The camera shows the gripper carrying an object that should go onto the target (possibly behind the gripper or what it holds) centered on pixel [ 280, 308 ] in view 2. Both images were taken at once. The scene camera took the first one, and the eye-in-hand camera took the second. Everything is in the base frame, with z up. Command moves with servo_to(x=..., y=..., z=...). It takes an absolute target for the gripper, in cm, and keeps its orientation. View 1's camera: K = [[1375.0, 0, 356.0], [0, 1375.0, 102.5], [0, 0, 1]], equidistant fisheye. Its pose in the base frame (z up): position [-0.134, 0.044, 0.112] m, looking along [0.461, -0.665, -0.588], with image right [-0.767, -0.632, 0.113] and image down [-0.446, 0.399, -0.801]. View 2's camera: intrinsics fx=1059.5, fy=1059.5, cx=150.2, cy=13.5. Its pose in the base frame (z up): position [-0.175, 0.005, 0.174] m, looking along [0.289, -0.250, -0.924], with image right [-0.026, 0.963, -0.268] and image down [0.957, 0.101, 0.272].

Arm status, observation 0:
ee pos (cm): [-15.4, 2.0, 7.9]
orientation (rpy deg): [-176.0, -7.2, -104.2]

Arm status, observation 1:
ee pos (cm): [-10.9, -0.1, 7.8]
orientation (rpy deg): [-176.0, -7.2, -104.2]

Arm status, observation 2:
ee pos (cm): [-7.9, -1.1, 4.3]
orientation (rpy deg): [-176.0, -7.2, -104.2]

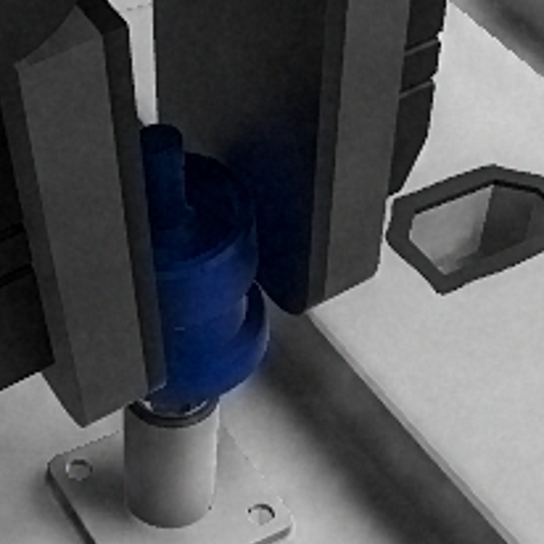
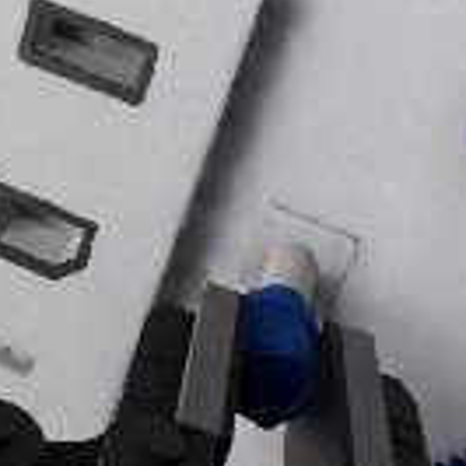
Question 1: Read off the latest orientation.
[-176.0, -7.2, -104.2]

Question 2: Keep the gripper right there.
servo_to(x=-7.9, y=-1.1, z=4.3)

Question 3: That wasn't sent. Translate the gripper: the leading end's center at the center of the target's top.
servo_to(x=-7.9, y=-1.1, z=3.7)

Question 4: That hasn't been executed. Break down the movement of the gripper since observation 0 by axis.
[7.5, -3.1, -3.6]
